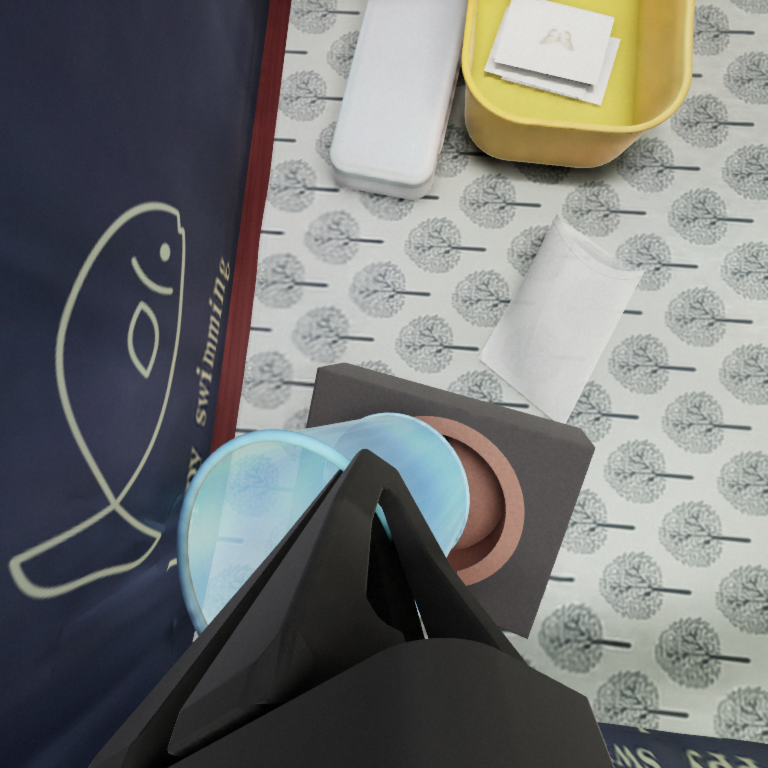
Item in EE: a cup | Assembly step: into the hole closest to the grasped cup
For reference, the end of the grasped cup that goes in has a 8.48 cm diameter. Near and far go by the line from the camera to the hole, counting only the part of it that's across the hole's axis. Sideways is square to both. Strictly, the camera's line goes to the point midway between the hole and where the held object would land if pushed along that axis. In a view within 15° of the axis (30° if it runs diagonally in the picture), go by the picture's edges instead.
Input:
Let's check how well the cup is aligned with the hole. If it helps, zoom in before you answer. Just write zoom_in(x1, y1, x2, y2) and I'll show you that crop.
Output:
zoom_in(270, 310, 570, 610)
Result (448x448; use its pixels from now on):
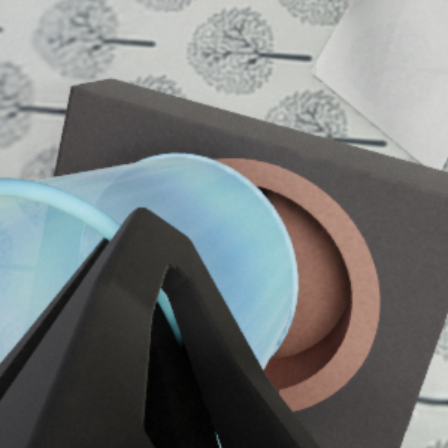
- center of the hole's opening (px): (238, 289)
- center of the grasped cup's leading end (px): (181, 268)
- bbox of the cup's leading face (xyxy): [82, 153, 298, 385]
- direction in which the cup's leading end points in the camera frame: [0.39, -0.02, 0.92]
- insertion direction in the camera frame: [0.30, -0.13, 0.94]
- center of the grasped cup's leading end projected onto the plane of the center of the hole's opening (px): (198, 245)

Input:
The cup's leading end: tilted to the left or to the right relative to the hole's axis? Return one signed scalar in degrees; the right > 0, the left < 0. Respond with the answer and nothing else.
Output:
+8

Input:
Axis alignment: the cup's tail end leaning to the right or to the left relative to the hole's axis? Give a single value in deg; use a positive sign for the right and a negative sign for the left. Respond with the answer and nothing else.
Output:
-8

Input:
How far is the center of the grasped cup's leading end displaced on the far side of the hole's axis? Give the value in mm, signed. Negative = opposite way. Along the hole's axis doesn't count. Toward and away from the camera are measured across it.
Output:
-6.9

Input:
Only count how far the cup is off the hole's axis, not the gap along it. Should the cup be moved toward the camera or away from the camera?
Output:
away from the camera

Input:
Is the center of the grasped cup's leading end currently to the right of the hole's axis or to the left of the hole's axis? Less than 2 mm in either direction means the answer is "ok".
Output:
left

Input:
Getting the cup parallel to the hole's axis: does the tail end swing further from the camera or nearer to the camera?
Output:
further

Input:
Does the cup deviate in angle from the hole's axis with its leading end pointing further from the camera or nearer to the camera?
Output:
further
